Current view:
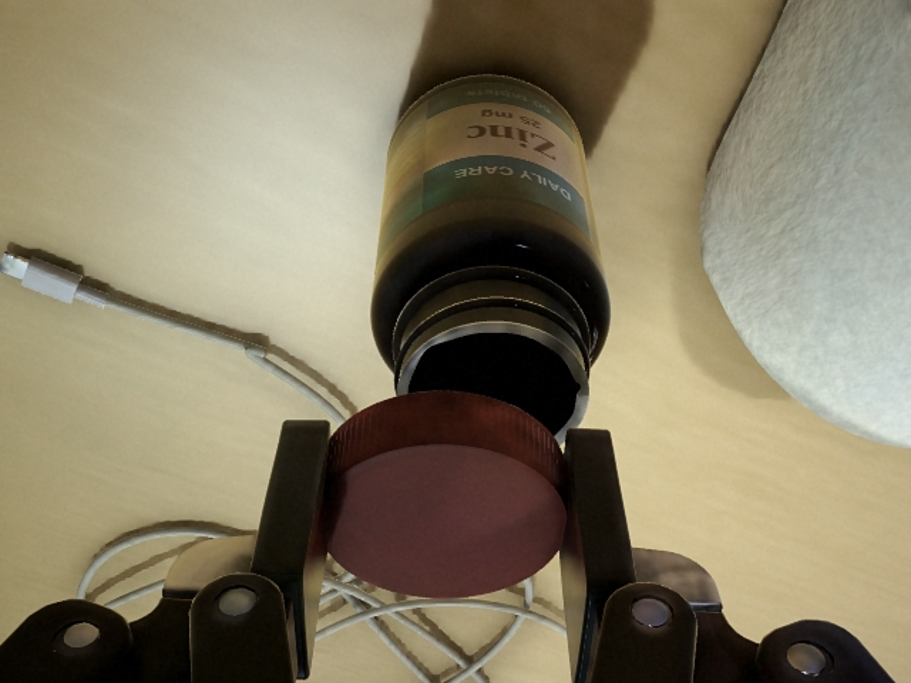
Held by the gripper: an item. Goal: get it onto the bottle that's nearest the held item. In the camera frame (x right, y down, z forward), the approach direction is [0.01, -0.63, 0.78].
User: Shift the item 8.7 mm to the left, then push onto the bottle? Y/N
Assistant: No. That move goes the wrong way. Tilt the item's rear end 4.2° toward the viewer, pivoting on its leading end. Shift the item 8.7 mm to the right. Then slide it straight on.
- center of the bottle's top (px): [492, 399]
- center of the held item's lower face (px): [443, 475]
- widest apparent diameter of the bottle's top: 192 px
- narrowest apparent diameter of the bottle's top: 143 px
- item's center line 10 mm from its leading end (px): [442, 524]
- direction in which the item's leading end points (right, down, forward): [0.00, -0.68, 0.73]
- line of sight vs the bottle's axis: 41.8°

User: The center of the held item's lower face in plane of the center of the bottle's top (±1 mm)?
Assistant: no
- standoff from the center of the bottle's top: 19.3 mm
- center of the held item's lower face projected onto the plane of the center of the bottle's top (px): [444, 398]
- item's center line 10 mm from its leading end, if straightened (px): [442, 521]
